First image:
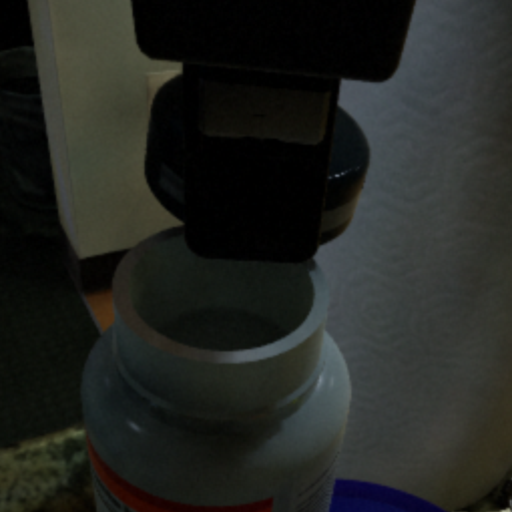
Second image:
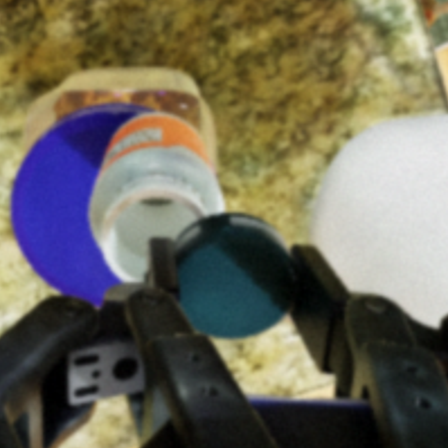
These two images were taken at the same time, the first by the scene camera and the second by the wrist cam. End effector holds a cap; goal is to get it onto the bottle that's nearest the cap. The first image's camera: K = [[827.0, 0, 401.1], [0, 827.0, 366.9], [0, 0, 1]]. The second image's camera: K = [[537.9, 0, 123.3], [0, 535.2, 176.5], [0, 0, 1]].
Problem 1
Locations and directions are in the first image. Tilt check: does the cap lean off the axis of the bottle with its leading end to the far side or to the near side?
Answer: near side

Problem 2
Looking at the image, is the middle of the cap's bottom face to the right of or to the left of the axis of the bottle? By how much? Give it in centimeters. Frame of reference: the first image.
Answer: right, 0.42 cm

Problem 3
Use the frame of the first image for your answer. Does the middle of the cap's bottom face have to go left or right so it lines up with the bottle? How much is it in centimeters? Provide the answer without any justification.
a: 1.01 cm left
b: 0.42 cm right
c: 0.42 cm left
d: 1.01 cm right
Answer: c

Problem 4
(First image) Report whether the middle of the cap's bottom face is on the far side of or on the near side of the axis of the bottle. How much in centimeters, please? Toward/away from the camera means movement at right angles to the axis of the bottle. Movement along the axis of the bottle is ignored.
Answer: far side, 2.27 cm

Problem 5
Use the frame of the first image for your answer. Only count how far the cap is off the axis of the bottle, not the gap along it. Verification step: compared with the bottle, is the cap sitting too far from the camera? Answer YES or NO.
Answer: YES

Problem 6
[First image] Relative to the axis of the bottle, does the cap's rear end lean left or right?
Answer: right

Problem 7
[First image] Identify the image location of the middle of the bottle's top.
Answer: (223, 286)

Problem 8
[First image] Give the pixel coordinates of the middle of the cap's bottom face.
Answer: (252, 186)

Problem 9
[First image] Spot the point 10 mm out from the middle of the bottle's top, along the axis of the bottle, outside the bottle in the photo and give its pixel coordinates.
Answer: (225, 239)

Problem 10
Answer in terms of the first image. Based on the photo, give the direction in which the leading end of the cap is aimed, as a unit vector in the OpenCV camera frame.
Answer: [-0.30, 0.69, 0.66]

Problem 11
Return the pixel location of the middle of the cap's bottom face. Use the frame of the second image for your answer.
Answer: (227, 264)

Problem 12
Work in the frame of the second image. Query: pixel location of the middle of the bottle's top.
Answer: (156, 242)

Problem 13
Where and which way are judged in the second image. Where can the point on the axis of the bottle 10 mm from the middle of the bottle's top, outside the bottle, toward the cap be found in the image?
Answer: (156, 255)

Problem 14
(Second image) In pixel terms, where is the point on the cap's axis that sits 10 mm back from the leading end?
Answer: (231, 283)

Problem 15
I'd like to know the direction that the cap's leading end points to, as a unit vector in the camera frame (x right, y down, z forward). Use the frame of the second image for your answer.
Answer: [0.04, -0.42, 0.91]

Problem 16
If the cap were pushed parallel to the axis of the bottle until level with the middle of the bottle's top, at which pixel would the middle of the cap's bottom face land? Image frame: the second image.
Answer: (225, 257)

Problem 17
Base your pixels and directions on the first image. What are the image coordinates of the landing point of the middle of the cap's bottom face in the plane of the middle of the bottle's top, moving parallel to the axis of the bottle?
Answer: (251, 208)

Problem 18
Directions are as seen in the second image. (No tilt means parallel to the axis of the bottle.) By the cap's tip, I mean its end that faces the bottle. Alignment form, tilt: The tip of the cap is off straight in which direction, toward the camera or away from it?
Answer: The tip is off straight by 8° toward the camera.

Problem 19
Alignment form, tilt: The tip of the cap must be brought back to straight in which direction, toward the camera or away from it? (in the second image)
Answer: The tip must be brought back 8° away from the camera.

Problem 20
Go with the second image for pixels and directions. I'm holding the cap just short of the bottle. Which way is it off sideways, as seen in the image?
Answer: Right.

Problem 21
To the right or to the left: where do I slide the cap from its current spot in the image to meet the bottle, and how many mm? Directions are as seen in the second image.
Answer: To the left, 21.4 mm
